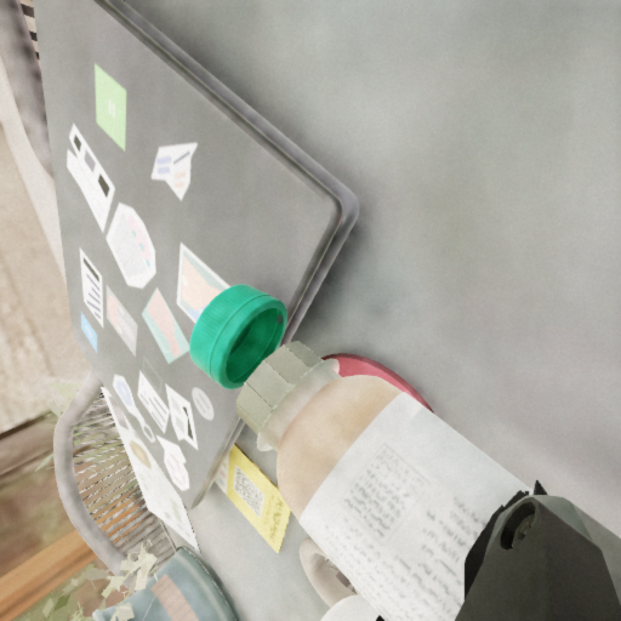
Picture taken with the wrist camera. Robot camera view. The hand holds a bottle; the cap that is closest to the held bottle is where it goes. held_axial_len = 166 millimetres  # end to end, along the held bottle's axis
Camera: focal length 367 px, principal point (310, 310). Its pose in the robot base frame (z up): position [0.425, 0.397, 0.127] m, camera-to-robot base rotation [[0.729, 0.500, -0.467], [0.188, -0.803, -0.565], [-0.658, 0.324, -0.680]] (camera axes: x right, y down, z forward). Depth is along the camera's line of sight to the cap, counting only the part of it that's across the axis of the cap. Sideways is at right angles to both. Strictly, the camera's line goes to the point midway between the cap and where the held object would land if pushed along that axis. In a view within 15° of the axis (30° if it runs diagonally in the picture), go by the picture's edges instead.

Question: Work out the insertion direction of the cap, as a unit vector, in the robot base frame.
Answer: [-0.99, 0.00, 0.13]
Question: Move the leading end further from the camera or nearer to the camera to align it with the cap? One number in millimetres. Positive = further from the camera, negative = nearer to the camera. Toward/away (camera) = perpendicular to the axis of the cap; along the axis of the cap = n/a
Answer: 4
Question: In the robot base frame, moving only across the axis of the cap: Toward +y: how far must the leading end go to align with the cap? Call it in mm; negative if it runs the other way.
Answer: 2
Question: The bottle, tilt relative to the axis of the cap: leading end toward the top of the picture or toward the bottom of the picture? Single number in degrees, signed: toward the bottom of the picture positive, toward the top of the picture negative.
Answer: -8
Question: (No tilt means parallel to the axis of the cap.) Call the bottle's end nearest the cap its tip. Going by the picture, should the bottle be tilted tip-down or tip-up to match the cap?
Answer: tip-down
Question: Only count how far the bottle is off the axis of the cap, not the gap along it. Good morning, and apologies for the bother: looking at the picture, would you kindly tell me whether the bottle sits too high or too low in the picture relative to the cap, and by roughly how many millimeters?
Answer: Too low, by 7 mm
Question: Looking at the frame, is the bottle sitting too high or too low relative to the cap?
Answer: Too low
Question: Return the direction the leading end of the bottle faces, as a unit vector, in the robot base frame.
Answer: [-1.00, 0.08, 0.02]
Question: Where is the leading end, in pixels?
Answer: (272, 378)
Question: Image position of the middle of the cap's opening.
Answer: (256, 346)
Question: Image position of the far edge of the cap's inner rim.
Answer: (270, 356)
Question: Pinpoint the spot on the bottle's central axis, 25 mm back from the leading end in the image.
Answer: (322, 424)
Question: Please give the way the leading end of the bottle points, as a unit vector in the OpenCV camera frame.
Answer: [-0.72, -0.56, 0.41]
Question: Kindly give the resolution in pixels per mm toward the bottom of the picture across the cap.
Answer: 2.5
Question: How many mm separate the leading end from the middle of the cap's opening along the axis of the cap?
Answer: 15 mm
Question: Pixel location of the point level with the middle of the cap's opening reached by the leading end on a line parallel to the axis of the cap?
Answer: (242, 358)
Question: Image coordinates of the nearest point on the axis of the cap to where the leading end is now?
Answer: (286, 365)
